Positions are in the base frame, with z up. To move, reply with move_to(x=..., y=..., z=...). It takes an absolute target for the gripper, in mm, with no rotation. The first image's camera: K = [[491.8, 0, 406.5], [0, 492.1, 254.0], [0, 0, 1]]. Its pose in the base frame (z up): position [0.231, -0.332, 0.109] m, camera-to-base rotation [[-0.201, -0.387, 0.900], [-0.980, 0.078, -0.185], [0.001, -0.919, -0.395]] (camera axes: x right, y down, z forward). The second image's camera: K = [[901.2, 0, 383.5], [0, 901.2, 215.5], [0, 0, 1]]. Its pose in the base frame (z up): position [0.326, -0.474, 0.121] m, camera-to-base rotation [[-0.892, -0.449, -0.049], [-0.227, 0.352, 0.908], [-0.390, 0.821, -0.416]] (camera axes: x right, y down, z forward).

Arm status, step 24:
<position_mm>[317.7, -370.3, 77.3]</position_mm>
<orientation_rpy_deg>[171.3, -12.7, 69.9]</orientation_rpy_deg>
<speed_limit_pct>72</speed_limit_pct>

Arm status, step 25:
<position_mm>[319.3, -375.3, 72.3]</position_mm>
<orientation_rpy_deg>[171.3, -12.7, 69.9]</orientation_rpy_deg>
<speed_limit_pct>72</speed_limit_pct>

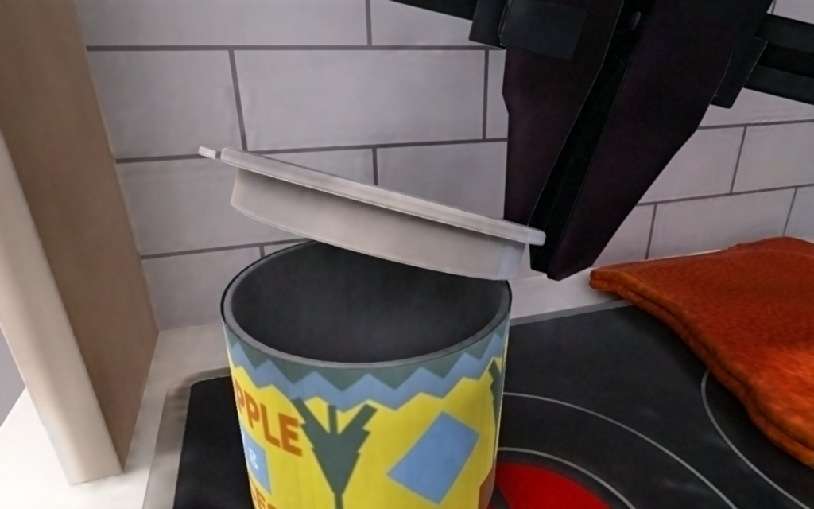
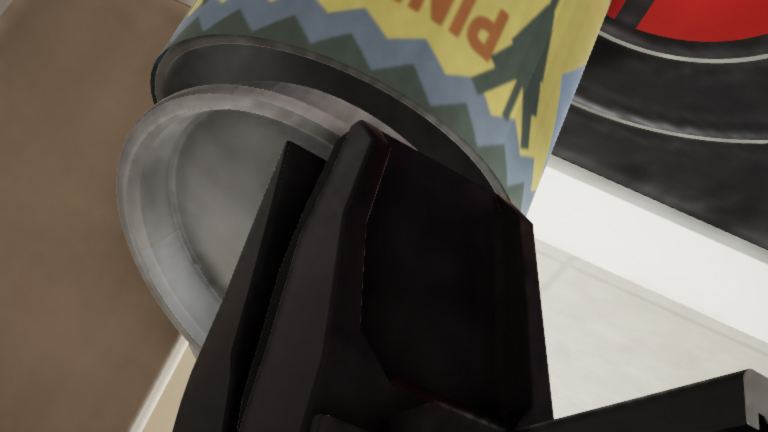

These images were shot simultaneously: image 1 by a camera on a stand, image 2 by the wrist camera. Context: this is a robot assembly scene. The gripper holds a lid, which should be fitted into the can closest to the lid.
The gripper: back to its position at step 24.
move_to(x=317.7, y=-370.3, z=77.3)
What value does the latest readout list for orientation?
[171.3, -12.7, 69.9]
